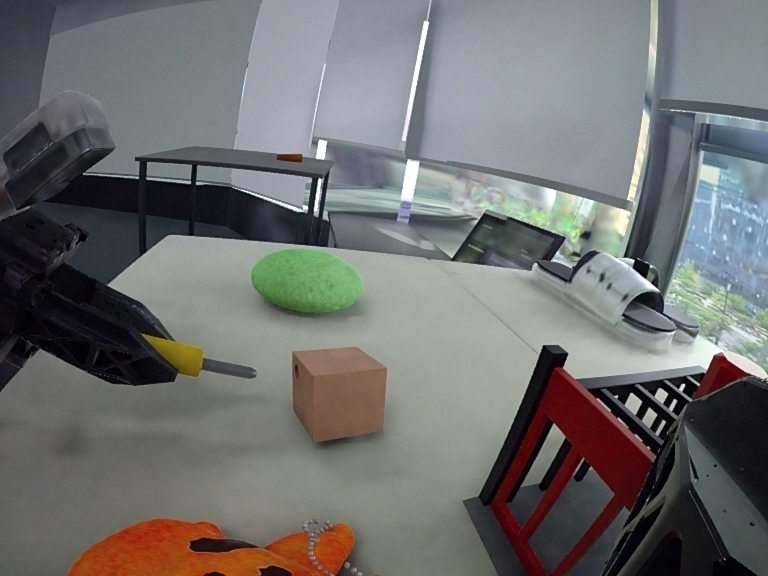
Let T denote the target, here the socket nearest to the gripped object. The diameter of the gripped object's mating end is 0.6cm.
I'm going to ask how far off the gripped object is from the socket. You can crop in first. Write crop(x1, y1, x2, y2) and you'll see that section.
crop(210, 300, 330, 420)
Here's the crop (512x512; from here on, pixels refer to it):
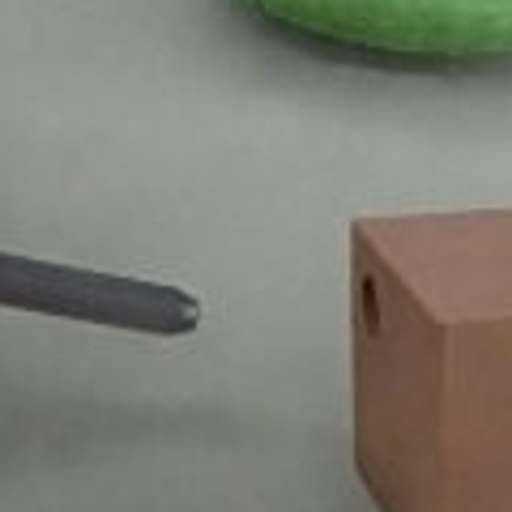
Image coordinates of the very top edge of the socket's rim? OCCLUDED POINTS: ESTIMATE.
[367, 273]
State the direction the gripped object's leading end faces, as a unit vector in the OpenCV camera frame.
[0.84, 0.24, 0.49]
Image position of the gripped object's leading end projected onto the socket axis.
[197, 320]
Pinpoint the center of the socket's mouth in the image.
[370, 306]
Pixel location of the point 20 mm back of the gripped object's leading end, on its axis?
[30, 285]
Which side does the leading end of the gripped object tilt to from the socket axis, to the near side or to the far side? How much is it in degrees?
far side, 5 deg
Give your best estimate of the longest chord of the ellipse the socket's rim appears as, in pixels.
66 px
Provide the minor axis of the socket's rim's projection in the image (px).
16 px
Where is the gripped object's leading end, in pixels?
[196, 316]
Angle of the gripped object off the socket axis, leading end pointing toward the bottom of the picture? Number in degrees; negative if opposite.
+14
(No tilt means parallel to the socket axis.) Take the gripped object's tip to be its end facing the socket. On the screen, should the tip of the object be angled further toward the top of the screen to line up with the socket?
Yes
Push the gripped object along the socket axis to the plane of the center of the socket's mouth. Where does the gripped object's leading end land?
[369, 303]
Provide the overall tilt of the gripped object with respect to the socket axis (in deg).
15 deg
